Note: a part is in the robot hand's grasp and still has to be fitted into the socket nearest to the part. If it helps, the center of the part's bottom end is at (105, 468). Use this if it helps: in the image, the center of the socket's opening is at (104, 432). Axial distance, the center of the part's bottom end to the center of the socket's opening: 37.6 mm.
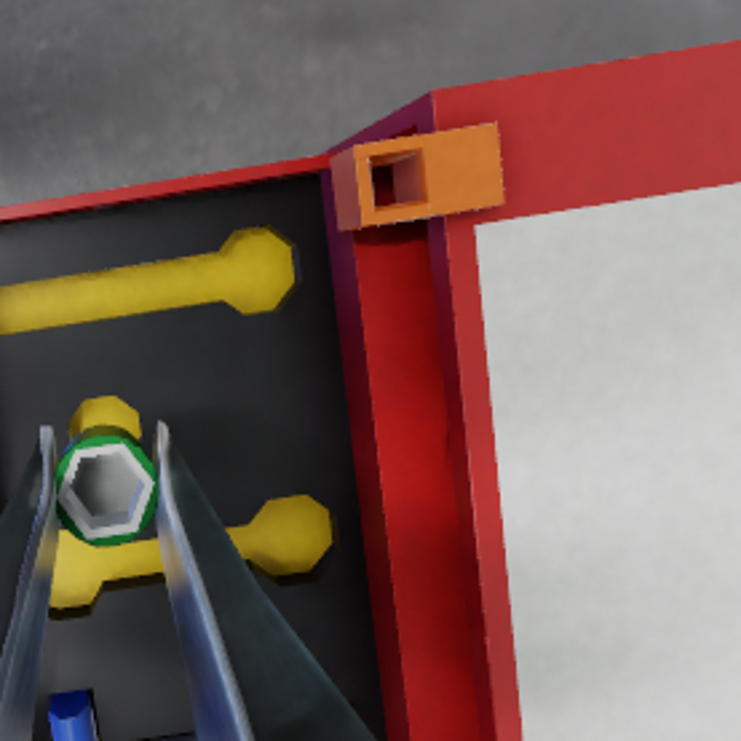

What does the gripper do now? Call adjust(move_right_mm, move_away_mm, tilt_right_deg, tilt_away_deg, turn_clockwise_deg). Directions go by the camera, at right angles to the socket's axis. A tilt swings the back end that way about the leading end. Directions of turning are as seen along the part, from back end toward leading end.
adjust(0.0, 3.7, 0, 13, 0)
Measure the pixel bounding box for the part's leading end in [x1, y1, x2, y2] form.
[62, 424, 148, 513]
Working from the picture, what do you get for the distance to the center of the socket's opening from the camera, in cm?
16.0 cm
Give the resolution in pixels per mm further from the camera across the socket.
2.9
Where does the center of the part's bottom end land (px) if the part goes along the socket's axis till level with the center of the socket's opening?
(104, 421)
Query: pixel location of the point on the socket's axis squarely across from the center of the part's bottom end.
(105, 482)
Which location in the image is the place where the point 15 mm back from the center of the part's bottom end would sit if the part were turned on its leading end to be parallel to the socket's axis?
(105, 496)
